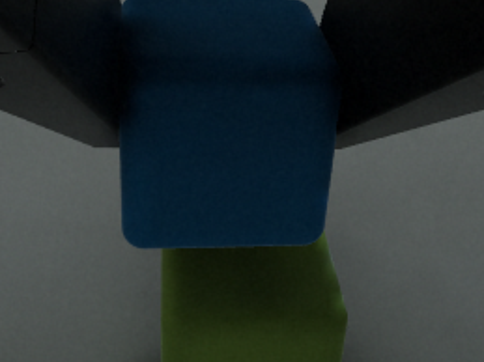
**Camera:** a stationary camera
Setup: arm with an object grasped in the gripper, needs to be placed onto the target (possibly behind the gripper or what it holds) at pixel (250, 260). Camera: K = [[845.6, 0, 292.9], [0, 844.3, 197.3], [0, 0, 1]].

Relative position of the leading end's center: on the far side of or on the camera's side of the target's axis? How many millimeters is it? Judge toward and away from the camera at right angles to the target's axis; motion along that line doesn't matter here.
Camera's side, 1.6 mm
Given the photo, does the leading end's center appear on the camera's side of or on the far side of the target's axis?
Camera's side
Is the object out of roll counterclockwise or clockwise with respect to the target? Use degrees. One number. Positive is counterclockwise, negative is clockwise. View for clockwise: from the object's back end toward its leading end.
2
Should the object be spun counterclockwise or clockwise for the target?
Clockwise
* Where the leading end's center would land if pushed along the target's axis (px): (215, 265)
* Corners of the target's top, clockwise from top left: (165, 215), (320, 214), (348, 311), (165, 315)
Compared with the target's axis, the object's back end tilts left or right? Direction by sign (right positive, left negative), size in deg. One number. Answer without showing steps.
1
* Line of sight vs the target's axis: 54°
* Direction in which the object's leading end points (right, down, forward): [-0.09, 0.84, 0.53]
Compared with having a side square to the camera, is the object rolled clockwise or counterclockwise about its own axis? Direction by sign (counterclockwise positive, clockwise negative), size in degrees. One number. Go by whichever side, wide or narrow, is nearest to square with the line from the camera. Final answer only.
6
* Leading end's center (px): (217, 201)
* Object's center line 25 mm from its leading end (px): (225, 35)
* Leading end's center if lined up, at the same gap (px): (254, 197)
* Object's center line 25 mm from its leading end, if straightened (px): (223, 35)
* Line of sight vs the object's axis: 57°
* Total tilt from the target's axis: 1°
